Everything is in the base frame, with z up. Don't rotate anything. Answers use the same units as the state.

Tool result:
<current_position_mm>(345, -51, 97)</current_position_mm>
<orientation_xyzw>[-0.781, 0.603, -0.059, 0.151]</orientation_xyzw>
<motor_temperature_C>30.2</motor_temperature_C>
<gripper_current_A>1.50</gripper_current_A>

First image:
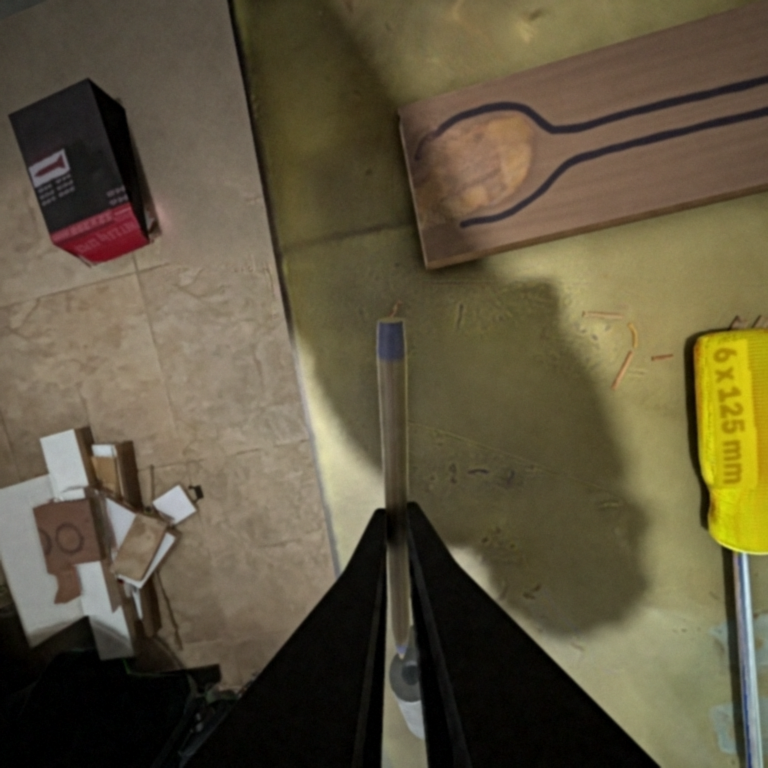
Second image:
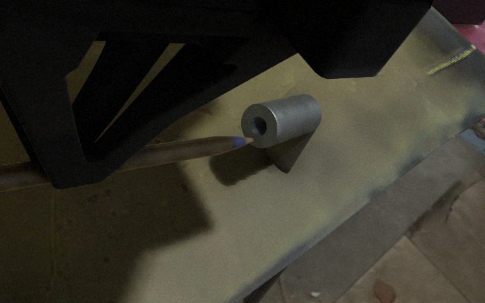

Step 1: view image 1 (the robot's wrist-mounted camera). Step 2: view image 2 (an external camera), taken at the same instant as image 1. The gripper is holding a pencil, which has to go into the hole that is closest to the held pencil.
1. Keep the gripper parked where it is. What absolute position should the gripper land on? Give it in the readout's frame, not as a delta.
(345, -51, 97)
